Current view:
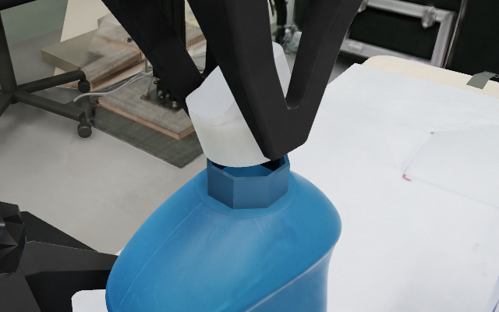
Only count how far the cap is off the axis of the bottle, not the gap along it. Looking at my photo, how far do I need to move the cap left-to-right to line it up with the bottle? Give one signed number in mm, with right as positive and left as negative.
-1.1 mm

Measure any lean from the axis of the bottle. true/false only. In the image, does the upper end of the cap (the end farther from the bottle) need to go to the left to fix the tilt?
false

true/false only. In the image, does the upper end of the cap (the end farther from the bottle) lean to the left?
true

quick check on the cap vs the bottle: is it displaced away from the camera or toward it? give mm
away from the camera, 4.6 mm

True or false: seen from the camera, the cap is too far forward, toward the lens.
False

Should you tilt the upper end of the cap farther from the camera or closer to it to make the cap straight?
farther

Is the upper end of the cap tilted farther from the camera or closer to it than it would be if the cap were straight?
closer

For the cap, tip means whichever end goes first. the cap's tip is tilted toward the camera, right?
no
